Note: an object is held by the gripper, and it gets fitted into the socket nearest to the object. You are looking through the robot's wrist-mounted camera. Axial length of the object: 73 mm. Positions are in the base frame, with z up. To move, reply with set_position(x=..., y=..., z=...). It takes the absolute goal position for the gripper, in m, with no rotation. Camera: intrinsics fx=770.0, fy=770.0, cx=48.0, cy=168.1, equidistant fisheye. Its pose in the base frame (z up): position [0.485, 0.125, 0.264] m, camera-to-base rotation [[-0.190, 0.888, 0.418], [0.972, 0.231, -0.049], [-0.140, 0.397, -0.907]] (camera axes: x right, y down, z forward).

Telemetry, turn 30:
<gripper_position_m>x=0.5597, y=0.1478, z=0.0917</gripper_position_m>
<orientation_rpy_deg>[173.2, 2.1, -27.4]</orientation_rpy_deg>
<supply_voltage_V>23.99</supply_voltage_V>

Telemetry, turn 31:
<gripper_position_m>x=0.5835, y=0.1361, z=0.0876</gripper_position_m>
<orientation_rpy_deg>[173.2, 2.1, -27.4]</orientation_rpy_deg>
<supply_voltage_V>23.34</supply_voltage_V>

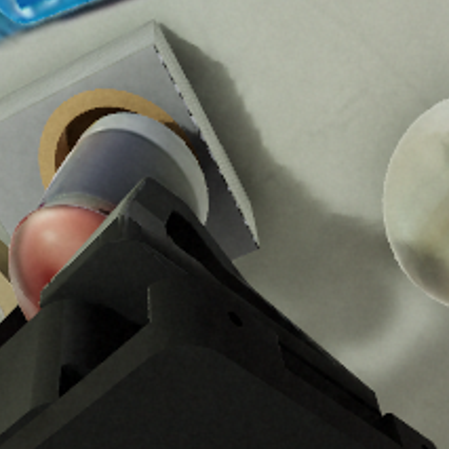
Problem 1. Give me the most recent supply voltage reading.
23.34 V

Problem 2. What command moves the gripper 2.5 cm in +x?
set_position(x=0.6085, y=0.1361, z=0.0876)

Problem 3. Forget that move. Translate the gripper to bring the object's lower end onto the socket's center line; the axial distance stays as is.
set_position(x=0.5878, y=0.1304, z=0.0876)
